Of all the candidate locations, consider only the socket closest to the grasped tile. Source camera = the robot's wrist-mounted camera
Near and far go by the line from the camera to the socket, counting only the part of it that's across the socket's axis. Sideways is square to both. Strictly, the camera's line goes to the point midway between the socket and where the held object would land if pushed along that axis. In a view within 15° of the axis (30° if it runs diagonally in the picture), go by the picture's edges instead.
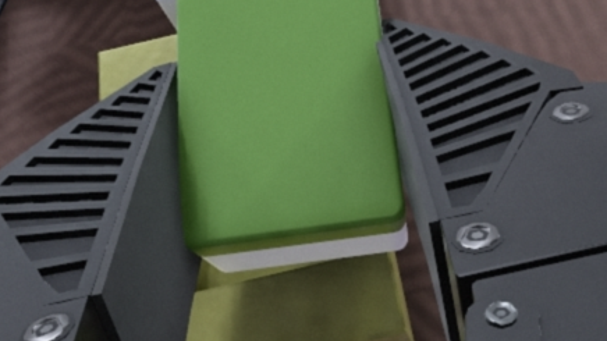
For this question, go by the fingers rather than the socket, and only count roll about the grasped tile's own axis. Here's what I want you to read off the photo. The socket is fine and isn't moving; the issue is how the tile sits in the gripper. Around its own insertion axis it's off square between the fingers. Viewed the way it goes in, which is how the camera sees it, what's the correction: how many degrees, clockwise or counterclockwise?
5 degrees counterclockwise

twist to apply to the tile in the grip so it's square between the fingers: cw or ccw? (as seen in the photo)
ccw

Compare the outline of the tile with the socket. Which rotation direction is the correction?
Counterclockwise

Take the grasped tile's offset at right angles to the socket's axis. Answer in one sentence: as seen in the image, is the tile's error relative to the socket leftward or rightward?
Its error is rightward.

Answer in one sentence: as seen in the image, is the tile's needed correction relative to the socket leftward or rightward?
Its needed correction is leftward.

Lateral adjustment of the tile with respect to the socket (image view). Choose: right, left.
Left

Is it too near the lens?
Yes

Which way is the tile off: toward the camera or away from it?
Toward the camera, 8.8 mm.

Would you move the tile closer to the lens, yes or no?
No

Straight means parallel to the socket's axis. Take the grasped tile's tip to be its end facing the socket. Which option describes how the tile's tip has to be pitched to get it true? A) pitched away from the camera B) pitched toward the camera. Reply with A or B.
B

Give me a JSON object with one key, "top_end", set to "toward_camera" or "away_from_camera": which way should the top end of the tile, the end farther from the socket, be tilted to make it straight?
{"top_end": "away_from_camera"}
